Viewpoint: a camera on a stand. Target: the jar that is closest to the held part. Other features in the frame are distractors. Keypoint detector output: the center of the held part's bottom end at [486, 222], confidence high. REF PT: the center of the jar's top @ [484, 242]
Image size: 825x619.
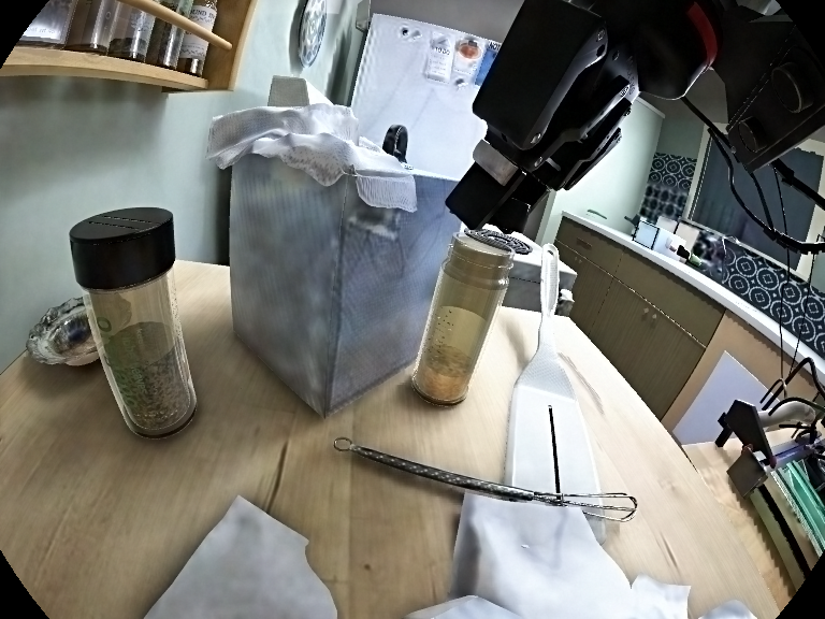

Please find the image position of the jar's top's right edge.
[515, 252]
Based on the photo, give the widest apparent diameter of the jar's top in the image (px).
65
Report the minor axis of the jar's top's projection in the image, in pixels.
13
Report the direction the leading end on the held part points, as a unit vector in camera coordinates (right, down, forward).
[-0.23, 0.92, 0.33]
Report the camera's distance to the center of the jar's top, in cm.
18.5 cm
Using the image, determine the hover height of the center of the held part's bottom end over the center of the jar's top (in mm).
11.6
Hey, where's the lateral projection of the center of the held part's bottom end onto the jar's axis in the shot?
[489, 222]
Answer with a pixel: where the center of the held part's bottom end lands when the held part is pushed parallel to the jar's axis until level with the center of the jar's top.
[481, 243]
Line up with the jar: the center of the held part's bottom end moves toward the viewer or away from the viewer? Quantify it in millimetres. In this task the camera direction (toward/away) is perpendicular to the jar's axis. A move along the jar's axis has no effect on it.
Unclear from this view: probably between 6.0 mm toward and 7.0 mm away. A closer look or another angle would help.
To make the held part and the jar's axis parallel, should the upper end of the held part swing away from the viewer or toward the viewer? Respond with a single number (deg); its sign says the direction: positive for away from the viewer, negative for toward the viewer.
-7
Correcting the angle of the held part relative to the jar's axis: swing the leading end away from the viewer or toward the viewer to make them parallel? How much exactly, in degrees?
7° away
